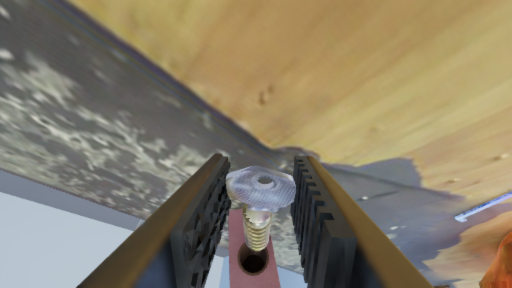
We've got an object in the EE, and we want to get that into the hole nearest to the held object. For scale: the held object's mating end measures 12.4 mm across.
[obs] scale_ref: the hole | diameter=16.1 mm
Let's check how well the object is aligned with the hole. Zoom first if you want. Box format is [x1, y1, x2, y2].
[210, 140, 340, 270]
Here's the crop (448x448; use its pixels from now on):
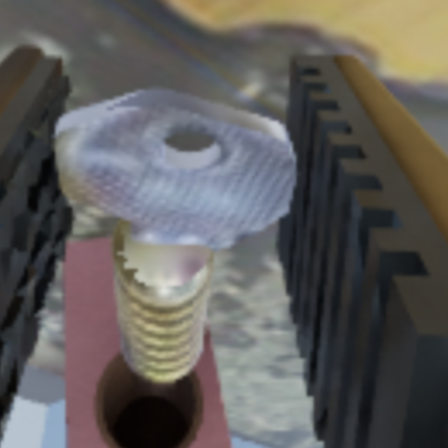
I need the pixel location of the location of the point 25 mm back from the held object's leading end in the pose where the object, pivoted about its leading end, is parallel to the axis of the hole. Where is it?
[160, 257]
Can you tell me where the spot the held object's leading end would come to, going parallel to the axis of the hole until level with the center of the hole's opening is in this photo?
[161, 391]
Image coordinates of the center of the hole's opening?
[149, 400]
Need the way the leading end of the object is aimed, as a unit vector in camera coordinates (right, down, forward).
[0.00, 0.75, 0.66]
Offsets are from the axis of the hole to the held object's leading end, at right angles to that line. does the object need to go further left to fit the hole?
yes
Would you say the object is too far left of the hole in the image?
No
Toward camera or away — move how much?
1.4 mm toward the camera.
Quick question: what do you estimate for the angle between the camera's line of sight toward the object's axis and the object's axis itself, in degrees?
21°
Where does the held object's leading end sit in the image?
[161, 339]
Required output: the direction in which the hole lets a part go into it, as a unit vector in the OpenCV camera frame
[0.01, 0.75, 0.66]
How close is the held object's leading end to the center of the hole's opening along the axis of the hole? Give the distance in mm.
22.6 mm
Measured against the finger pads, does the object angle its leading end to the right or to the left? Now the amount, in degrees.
Left, 1°
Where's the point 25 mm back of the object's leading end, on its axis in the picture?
[162, 256]
